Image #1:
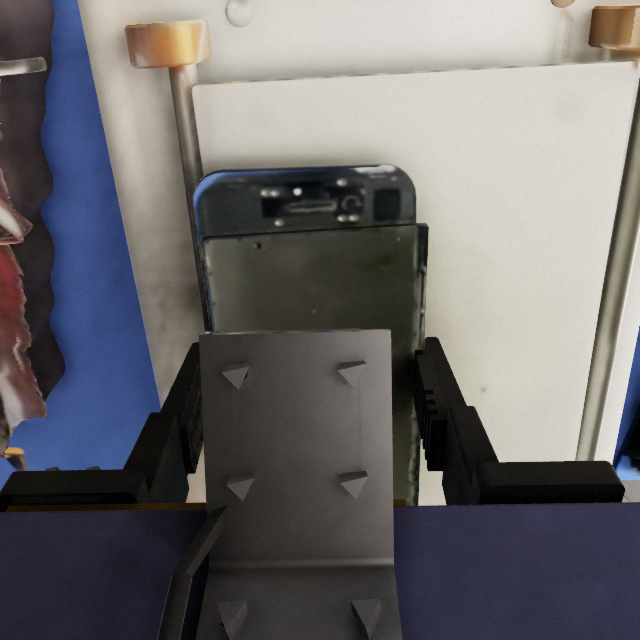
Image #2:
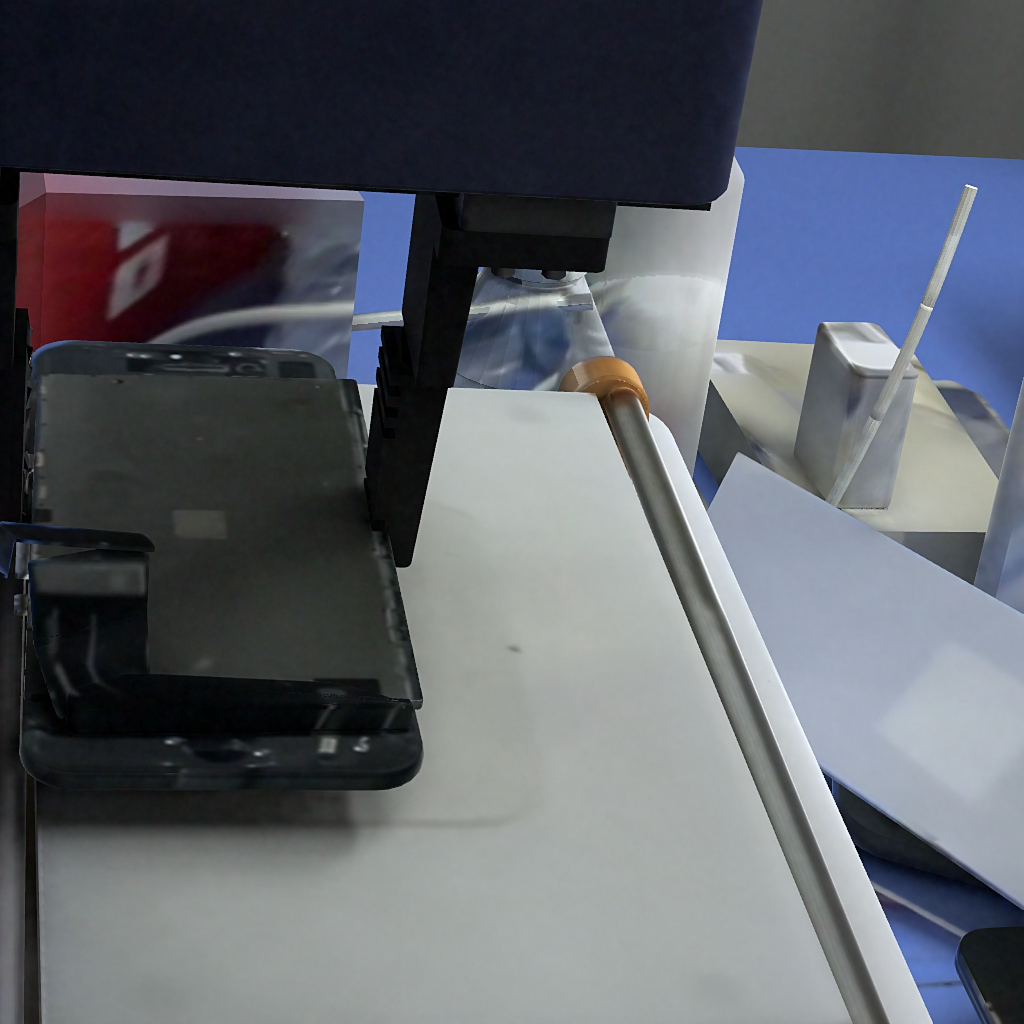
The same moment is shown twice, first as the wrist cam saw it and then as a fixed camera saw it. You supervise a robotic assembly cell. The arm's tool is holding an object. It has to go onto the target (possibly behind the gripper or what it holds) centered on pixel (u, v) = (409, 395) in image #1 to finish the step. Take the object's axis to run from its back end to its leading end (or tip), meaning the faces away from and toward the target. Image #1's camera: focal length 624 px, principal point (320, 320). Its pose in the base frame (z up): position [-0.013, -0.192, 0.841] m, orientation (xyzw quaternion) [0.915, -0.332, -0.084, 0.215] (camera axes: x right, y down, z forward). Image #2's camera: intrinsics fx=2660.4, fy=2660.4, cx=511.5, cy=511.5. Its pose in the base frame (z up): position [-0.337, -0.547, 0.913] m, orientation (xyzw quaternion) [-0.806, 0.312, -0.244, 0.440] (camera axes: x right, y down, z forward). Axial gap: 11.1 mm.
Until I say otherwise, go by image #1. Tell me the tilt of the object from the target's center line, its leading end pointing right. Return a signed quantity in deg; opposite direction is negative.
0

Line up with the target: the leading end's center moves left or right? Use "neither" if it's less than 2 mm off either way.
Right

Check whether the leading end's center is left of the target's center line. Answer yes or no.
Yes

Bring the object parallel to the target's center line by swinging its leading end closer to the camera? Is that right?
No

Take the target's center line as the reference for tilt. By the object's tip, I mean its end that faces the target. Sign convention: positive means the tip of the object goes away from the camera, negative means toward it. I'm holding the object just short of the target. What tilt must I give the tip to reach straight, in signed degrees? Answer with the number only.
2

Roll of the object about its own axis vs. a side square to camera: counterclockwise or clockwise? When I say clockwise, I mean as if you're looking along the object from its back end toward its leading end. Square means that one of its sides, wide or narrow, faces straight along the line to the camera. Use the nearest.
Counterclockwise

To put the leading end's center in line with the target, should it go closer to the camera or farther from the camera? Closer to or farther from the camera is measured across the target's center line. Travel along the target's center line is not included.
Farther

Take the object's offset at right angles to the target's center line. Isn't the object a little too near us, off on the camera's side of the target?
Yes

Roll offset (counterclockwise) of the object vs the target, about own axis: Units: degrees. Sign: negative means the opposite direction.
-1

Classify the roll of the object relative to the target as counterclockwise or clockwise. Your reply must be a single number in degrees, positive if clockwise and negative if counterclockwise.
1
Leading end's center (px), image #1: (316, 384)
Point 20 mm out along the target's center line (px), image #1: (417, 434)
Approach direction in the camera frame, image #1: [0.01, -0.45, 0.89]
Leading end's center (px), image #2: (201, 549)
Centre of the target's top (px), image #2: (376, 649)
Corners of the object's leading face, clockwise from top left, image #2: (22, 354), (341, 365), (428, 794), (19, 792)
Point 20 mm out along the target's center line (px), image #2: (387, 546)
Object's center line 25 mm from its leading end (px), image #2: (211, 419)
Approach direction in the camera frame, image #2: [-0.12, 0.86, 0.49]
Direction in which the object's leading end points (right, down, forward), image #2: [-0.12, 0.85, 0.52]
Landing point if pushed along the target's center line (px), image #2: (197, 606)
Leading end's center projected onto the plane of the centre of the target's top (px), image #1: (317, 365)

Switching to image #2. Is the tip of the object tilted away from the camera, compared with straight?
Yes

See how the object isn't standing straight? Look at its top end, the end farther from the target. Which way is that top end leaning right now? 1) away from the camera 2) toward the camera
2
